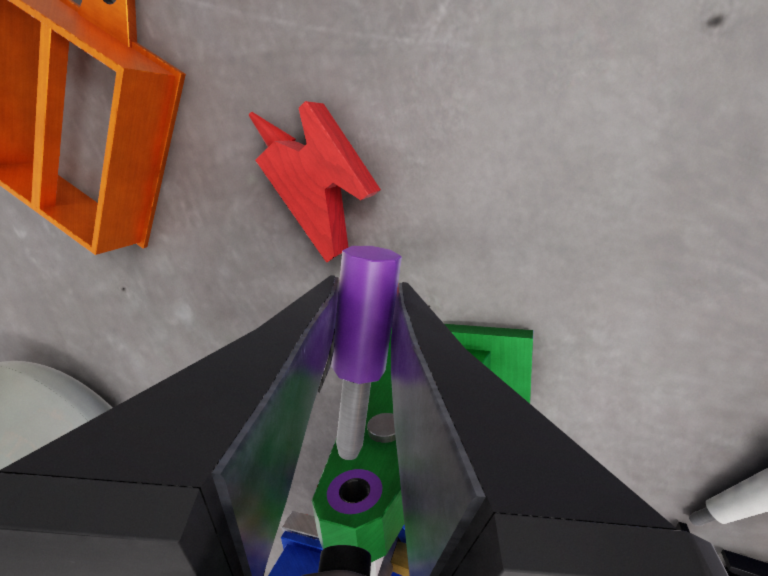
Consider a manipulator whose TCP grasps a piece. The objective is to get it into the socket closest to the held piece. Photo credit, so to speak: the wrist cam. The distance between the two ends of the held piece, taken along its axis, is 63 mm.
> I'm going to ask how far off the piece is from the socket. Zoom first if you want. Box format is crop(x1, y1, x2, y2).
crop(240, 350, 430, 540)
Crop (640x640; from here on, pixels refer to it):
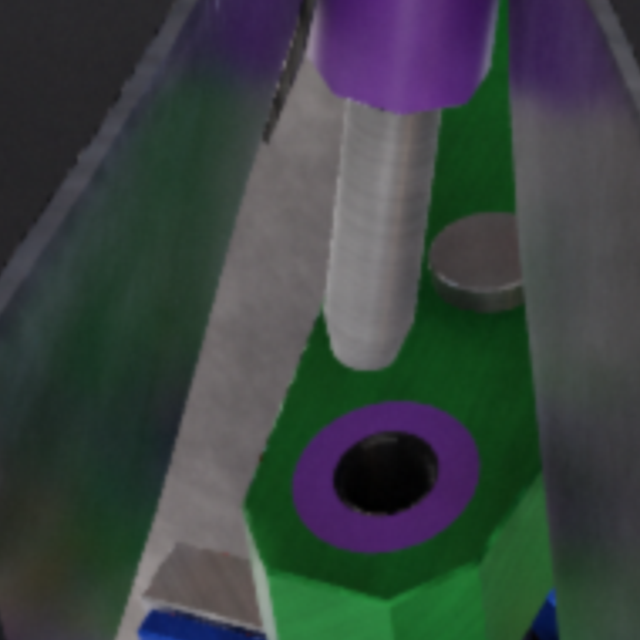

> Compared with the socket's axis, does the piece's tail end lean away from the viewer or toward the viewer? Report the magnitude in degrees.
Toward, 3 deg

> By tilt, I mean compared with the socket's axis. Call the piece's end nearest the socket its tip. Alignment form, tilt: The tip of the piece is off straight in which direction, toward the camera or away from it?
The tip is off straight by 3° away from the camera.

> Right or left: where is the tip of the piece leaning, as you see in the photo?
left

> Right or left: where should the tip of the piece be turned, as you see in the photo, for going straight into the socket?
right

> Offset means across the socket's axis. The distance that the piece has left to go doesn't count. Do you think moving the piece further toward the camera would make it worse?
Yes

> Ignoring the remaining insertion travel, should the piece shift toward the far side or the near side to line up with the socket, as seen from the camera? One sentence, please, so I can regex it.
It should shift toward the far side.

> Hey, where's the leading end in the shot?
[365, 349]

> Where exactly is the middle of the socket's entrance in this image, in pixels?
[386, 473]

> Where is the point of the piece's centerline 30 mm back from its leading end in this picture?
[400, 56]

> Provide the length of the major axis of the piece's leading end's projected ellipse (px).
74 px

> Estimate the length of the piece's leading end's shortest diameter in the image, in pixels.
52 px

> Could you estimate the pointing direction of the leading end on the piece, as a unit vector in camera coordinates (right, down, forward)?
[-0.13, 0.94, 0.32]

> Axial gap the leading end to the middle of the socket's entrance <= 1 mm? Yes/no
No

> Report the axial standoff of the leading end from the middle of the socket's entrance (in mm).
17 mm

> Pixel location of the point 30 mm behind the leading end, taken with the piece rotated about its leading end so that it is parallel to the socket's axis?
[320, 54]

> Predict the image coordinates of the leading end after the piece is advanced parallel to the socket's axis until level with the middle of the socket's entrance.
[387, 496]
